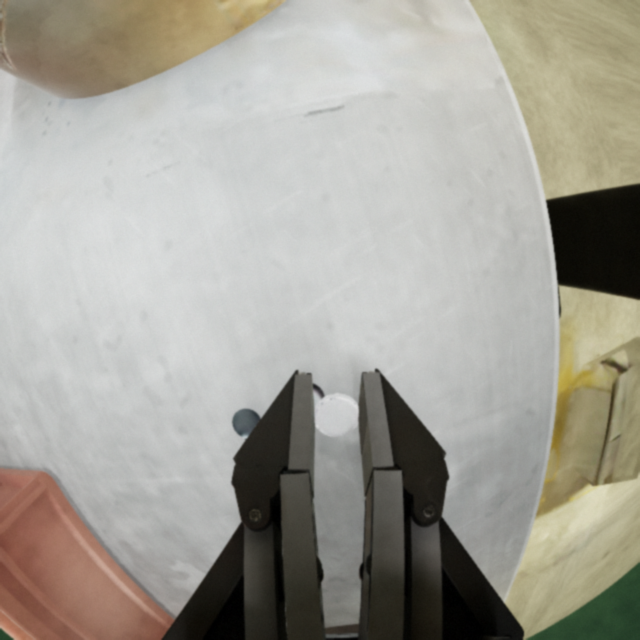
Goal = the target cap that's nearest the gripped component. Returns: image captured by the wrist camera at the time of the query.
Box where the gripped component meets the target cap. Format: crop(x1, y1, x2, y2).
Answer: crop(260, 290, 430, 460)
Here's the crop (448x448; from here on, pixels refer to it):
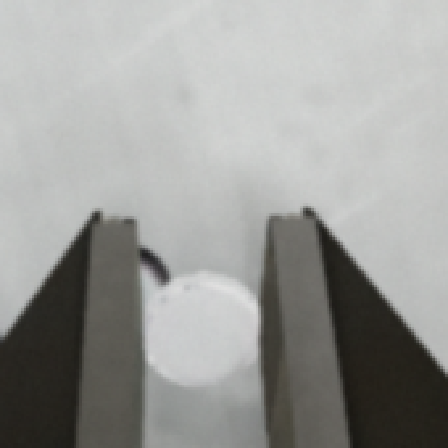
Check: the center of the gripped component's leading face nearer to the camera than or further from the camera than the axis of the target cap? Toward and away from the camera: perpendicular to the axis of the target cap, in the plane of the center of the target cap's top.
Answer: Nearer
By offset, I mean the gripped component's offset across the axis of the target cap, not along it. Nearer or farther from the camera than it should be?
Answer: nearer
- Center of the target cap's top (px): (120, 295)
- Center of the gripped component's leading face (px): (201, 328)
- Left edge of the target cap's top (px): (68, 296)
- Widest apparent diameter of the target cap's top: 105 px
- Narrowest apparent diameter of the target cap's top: 93 px
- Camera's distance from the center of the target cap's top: 15.4 cm
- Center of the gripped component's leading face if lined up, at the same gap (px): (116, 361)
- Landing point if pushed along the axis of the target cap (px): (192, 265)
